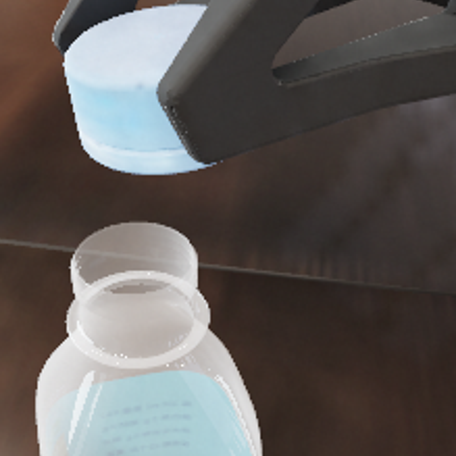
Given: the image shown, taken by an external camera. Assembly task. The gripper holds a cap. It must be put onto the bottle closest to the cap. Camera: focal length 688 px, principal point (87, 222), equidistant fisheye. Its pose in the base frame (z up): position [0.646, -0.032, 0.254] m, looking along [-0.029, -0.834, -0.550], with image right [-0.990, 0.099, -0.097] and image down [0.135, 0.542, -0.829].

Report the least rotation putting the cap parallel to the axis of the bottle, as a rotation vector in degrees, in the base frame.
[3, -6, 0]
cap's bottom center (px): (172, 123)
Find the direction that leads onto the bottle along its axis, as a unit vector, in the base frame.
[0.00, 0.00, -1.00]
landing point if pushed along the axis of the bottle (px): (178, 296)
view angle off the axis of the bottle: 53.3°
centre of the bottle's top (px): (133, 258)
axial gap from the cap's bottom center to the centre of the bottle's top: 36.9 mm
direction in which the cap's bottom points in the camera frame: [0.20, 0.78, 0.59]
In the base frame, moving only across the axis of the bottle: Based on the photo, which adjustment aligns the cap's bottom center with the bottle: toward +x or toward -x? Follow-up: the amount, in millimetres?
6.6 mm +x
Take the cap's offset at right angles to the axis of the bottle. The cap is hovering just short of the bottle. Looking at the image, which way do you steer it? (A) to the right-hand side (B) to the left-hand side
B
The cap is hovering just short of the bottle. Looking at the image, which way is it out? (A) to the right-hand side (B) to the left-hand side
A
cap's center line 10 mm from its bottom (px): (163, 69)
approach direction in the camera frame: [0.10, 0.83, 0.55]
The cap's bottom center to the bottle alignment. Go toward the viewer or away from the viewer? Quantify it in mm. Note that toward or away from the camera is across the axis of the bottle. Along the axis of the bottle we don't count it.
13.1 mm away
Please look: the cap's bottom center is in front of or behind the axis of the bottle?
in front
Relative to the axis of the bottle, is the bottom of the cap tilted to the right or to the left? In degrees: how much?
5.9° right
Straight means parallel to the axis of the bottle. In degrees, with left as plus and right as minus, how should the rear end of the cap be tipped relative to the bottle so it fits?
-5.9°
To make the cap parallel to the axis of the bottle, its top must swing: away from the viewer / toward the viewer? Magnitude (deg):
3.5° away
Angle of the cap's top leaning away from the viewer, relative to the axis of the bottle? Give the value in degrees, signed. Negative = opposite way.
-3.5
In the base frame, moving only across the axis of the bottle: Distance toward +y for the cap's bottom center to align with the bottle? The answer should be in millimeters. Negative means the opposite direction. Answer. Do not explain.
-14.3
